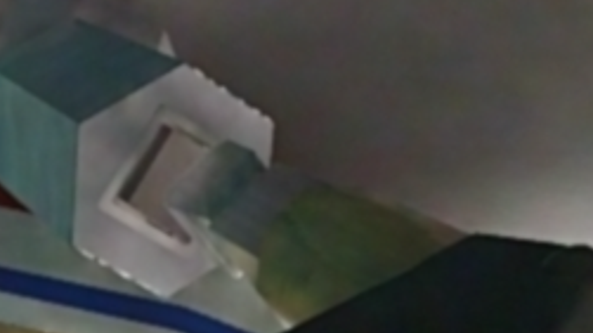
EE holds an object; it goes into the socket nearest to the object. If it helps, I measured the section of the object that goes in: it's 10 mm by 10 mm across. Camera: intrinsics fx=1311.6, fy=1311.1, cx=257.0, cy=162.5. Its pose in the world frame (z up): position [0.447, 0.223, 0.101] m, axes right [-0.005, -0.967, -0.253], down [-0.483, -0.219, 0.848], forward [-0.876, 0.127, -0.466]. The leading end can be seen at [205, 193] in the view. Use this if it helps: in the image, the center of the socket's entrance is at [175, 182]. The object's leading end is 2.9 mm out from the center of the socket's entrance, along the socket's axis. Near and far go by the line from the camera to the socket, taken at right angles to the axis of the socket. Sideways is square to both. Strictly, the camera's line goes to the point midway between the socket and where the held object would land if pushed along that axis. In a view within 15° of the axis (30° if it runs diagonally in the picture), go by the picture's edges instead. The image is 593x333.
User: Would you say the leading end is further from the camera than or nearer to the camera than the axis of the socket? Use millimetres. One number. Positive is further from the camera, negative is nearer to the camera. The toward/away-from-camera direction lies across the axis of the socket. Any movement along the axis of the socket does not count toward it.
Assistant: +2
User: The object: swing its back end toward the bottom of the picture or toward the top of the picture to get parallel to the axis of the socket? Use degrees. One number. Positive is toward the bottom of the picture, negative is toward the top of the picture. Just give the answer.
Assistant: +1.3
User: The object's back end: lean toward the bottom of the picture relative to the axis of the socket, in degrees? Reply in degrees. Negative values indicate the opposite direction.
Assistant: -1.3
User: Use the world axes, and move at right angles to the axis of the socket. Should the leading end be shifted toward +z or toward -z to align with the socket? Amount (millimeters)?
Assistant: +z, 1 mm
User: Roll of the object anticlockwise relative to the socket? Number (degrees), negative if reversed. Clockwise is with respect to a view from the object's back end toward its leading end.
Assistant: -17.9
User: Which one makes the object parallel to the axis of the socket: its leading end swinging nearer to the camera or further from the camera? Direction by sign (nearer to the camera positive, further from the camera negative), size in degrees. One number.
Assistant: -0.9
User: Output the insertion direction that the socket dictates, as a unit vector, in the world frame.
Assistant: [-0.65, 0.58, -0.49]
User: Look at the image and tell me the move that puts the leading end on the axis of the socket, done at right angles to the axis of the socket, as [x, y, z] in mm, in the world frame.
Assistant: [1.3, 2.1, 0.7]
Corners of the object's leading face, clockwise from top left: [156, 192], [212, 140], [253, 194], [199, 245]
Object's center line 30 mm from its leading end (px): [344, 269]
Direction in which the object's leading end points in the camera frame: [-0.46, -0.21, 0.86]
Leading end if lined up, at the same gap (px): [185, 188]
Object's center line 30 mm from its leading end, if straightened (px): [337, 274]
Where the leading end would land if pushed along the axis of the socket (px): [195, 187]
